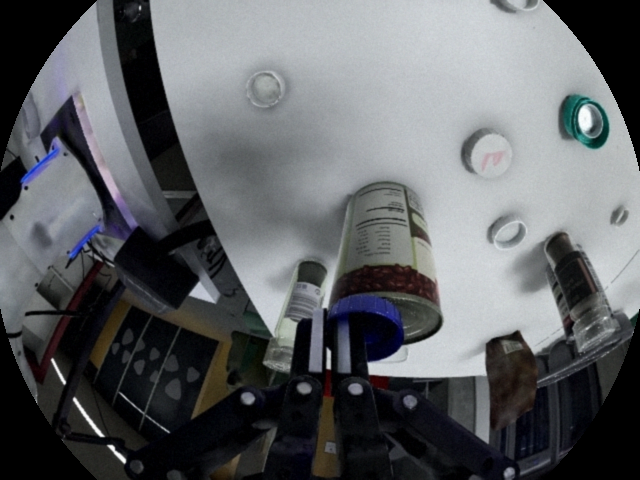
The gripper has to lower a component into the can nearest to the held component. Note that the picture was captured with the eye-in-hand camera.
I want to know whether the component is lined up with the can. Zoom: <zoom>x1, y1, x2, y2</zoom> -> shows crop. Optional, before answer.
<zoom>170, 90, 520, 440</zoom>
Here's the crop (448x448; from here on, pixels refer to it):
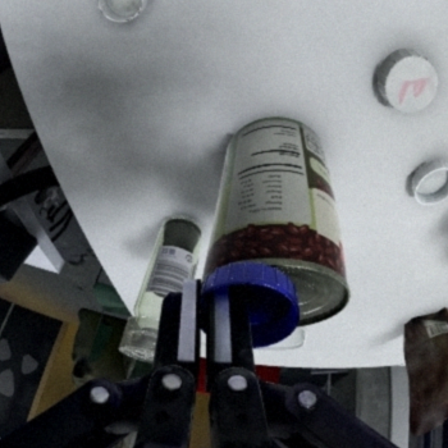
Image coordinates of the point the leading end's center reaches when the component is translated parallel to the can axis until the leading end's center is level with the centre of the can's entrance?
(250, 279)
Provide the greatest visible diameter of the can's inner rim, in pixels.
149
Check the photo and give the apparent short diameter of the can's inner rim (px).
61
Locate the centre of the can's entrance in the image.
(273, 304)
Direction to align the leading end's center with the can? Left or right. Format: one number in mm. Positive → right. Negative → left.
11.1
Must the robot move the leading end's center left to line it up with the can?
No
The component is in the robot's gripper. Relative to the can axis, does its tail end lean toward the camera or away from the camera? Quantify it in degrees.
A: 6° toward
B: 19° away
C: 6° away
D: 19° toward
D
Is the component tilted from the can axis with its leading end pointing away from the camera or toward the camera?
Away
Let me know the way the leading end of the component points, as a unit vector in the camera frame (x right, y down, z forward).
[0.22, -0.43, 0.87]
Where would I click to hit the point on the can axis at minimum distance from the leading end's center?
(271, 319)
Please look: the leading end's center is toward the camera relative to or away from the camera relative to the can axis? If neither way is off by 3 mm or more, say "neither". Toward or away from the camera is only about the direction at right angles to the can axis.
Toward
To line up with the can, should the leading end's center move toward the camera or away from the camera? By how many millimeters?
24.9 mm away
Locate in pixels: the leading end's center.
(248, 297)
